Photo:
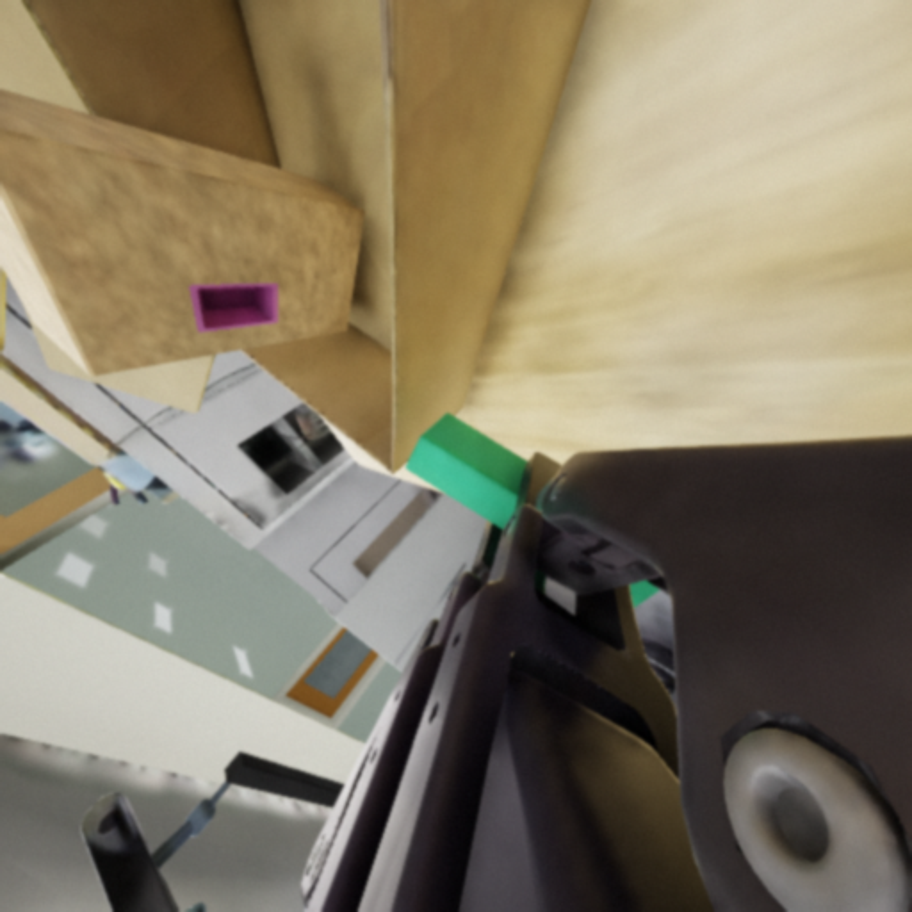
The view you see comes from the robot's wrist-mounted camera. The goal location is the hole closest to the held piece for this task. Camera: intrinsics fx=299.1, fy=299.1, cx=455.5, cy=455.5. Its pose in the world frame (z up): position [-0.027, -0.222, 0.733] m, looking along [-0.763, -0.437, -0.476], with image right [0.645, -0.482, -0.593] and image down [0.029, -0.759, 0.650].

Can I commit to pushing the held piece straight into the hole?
No. Swing the held piece's tail end 6° down in the image and 7° toward the camera, pivoting on its leading end. Turn it 11° counterclockwise, as seen from its tail end. Shift the held piece 4 mm down in the image. Then guide it straight in.
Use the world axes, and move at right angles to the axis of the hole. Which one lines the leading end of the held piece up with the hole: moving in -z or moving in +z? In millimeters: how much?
+z, 4 mm
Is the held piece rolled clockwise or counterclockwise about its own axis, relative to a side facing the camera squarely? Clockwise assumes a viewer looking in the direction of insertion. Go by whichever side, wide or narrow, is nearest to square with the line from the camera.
Counterclockwise
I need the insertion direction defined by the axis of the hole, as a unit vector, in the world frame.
[-0.64, 0.77, 0.00]
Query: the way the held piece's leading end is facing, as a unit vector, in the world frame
[-0.59, 0.79, 0.15]
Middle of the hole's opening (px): [240, 306]
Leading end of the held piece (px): [427, 437]
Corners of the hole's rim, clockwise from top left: [197, 288], [272, 286], [273, 320], [204, 328]
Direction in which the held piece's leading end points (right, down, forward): [-0.85, -0.53, 0.03]
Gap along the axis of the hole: 99 mm
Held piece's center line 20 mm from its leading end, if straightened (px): [469, 470]
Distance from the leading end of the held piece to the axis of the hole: 4 mm
